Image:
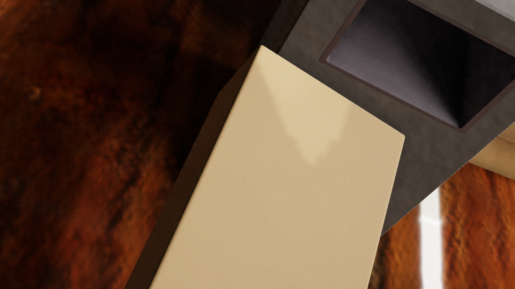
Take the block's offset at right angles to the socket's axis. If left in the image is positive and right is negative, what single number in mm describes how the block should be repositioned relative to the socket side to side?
-15.4 mm
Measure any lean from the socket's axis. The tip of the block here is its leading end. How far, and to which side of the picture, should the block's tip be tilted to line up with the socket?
4° to the left
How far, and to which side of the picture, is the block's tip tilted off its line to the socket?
4° to the right
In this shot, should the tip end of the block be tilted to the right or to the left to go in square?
It should be tilted to the left.
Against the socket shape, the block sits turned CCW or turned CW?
CW
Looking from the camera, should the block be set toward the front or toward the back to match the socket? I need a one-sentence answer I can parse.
It should be set toward the back.
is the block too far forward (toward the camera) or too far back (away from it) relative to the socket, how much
too far forward, 0.8 mm
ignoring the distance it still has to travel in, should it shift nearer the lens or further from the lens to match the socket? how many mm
further from the lens, 0.8 mm
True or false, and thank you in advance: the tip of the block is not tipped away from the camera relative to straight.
True
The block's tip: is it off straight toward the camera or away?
Toward, by 8°.
